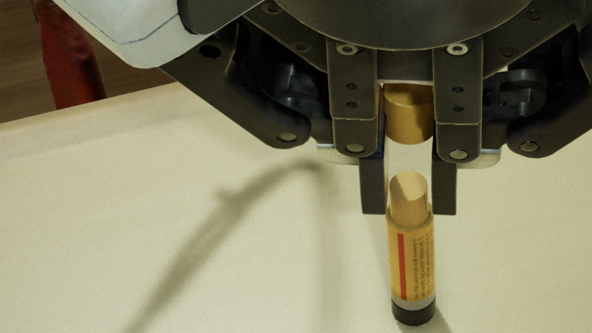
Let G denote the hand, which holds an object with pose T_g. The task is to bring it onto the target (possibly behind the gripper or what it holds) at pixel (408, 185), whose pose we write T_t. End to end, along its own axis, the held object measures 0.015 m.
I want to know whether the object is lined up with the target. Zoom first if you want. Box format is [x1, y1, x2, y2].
[320, 50, 490, 220]
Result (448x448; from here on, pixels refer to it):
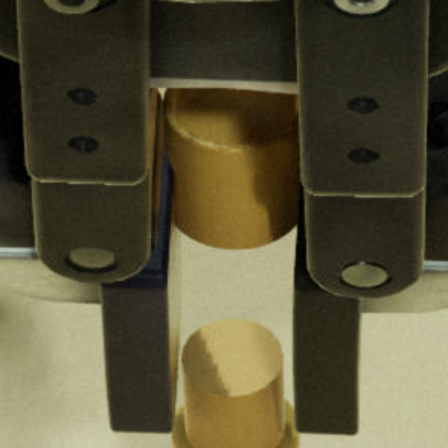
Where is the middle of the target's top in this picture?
(232, 357)
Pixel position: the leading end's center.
(235, 201)
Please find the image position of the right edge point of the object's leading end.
(306, 199)
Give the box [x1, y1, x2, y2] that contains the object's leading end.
[165, 152, 306, 252]
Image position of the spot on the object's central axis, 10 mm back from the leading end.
(235, 135)
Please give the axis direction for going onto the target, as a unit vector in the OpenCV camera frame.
[0.09, 0.64, 0.76]
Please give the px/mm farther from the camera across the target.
6.7
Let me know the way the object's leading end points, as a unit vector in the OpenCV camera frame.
[0.06, 0.69, 0.72]
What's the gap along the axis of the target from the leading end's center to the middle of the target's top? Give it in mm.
28.7 mm
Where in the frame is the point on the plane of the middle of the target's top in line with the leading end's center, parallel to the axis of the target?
(243, 368)
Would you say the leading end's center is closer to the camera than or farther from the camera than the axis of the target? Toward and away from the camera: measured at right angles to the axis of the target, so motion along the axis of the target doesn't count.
Closer
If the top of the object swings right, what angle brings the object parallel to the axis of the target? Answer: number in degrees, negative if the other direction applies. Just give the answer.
-2
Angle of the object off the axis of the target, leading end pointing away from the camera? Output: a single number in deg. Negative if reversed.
-3
